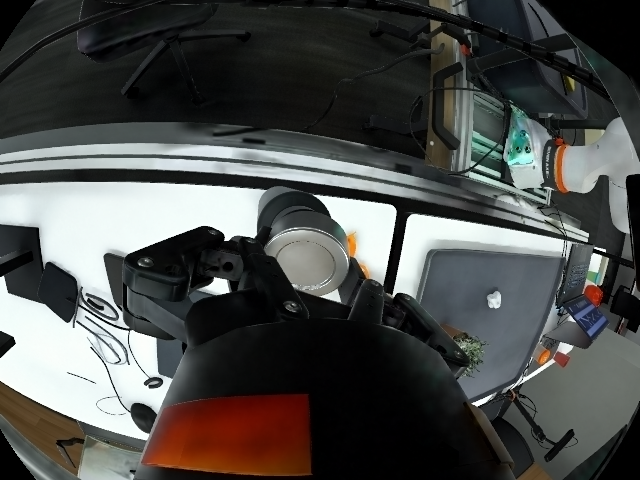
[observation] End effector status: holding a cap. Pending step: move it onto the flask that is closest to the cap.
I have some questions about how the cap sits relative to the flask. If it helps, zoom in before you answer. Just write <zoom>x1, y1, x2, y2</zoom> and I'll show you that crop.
<zoom>250, 180, 380, 310</zoom>
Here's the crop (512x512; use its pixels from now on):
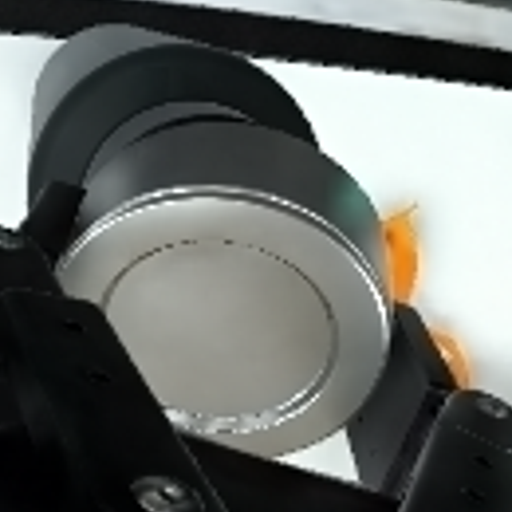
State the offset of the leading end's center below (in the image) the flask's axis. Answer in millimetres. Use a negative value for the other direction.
0
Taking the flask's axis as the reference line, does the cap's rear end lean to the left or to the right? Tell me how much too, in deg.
Left, 15 degrees
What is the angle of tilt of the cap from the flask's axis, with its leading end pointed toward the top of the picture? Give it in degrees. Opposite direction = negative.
20
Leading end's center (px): (227, 264)
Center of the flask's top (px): (207, 237)
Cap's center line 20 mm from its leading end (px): (217, 335)
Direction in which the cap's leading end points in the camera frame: [0.04, -0.54, 0.84]
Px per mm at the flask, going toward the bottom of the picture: 5.0
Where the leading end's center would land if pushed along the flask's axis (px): (206, 236)
